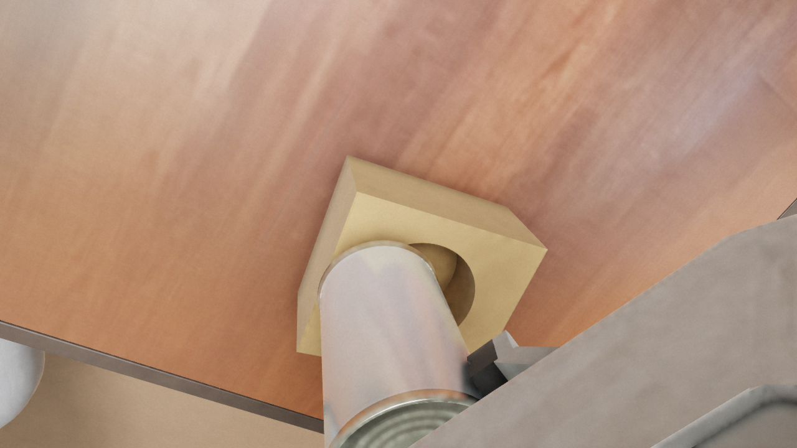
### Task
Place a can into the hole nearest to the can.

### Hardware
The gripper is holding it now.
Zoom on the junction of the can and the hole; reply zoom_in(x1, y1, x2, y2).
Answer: zoom_in(250, 108, 590, 448)
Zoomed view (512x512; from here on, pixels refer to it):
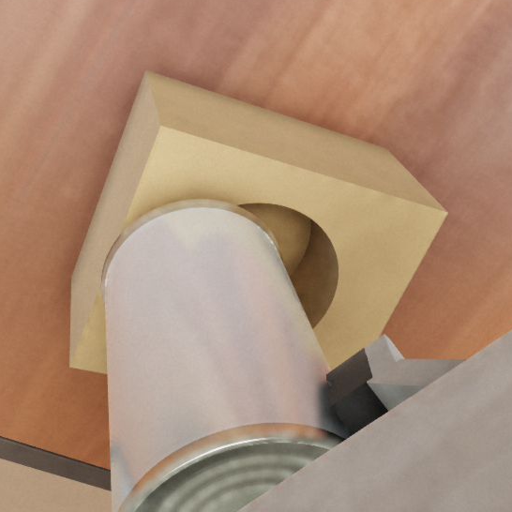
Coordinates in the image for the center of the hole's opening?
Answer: (248, 286)
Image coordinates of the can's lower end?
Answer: (193, 278)
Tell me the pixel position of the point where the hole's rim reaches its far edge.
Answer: (268, 356)
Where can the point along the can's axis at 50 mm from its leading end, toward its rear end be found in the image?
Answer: (221, 398)
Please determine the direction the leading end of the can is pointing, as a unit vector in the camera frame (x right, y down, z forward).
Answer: [-0.17, -0.43, 0.89]
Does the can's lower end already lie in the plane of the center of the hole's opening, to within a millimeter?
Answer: No
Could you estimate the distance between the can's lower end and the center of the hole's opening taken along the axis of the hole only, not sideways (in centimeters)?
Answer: 0.59 cm
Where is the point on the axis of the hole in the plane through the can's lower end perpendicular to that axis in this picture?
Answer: (252, 297)
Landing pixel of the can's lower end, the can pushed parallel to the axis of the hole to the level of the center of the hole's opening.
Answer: (190, 267)
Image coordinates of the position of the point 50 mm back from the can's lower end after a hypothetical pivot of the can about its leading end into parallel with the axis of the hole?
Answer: (223, 397)
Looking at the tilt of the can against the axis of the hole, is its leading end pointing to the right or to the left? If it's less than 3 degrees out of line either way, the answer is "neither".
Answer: neither
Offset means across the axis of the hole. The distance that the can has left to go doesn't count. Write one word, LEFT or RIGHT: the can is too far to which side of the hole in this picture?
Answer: LEFT
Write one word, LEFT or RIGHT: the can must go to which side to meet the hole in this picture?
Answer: RIGHT
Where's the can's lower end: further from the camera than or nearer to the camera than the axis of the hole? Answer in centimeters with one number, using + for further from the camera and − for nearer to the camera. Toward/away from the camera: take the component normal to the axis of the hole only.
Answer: -1.30
